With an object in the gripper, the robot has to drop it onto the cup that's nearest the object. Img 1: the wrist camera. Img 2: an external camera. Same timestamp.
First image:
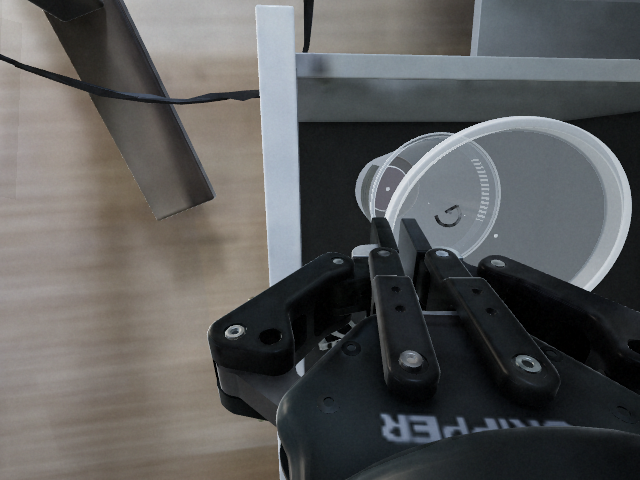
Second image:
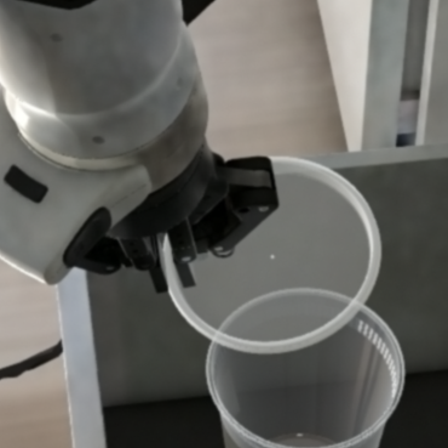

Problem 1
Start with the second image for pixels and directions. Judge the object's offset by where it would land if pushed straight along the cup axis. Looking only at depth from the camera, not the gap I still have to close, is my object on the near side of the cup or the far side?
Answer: It's on the near side.
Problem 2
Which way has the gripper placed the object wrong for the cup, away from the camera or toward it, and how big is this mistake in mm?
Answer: Toward the camera, 4.7 mm.
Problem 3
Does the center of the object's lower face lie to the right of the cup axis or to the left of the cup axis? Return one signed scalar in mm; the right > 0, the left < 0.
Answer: -20.8
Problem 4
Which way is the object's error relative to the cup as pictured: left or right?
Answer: Left
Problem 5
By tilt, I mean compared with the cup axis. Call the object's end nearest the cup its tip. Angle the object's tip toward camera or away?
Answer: toward
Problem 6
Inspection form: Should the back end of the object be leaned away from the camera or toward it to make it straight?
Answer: The back end should be leaned 11° away from the camera.
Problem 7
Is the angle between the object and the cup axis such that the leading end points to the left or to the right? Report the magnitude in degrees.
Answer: Right, 7°
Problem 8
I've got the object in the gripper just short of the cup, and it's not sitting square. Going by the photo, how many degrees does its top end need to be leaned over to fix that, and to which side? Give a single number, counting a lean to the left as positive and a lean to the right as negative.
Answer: -7°
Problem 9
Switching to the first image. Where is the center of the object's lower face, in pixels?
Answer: [495, 234]
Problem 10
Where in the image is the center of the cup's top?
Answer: [437, 203]
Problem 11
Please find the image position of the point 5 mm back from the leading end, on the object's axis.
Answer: [499, 238]
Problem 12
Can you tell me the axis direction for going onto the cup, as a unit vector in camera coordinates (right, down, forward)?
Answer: [-0.11, -0.24, 0.97]
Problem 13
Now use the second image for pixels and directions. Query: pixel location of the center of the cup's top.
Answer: [305, 367]
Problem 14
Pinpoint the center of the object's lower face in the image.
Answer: [272, 256]
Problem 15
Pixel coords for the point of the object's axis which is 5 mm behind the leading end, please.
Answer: [271, 252]
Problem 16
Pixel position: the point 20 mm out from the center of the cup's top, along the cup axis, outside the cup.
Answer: [306, 348]
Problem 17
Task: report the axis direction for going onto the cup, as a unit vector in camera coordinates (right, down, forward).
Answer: [-0.04, 0.58, 0.81]
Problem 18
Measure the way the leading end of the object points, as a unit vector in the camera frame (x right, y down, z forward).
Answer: [0.08, 0.42, 0.91]
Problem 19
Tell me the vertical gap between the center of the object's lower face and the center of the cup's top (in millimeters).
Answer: 112.1 mm
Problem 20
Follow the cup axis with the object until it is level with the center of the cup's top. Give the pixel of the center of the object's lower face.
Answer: [269, 373]
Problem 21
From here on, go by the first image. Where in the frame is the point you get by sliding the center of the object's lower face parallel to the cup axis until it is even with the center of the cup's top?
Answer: [412, 205]
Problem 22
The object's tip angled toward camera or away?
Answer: away
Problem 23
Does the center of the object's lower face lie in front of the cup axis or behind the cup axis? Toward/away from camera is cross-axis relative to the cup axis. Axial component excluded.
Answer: In front
